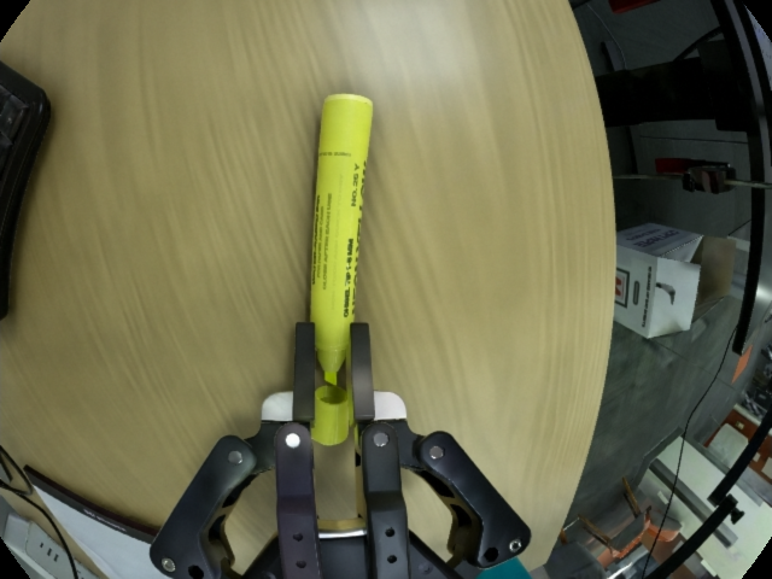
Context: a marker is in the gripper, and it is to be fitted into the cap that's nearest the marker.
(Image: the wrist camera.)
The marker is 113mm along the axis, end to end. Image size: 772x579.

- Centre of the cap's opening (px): [331, 394]
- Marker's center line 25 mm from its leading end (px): [334, 330]
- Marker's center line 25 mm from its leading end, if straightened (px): [338, 331]
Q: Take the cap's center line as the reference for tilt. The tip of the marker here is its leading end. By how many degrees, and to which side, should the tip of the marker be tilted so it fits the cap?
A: 4° to the left
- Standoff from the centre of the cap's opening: 6.0 mm
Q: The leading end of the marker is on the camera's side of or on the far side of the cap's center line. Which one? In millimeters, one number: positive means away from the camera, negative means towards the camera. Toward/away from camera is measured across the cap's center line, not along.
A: -0.1
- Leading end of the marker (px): [332, 383]
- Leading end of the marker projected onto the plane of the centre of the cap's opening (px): [331, 394]
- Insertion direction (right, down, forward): [-0.15, 0.95, 0.27]
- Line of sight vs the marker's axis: 56°
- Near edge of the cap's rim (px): [330, 403]
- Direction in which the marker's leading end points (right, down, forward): [-0.09, 0.96, 0.27]
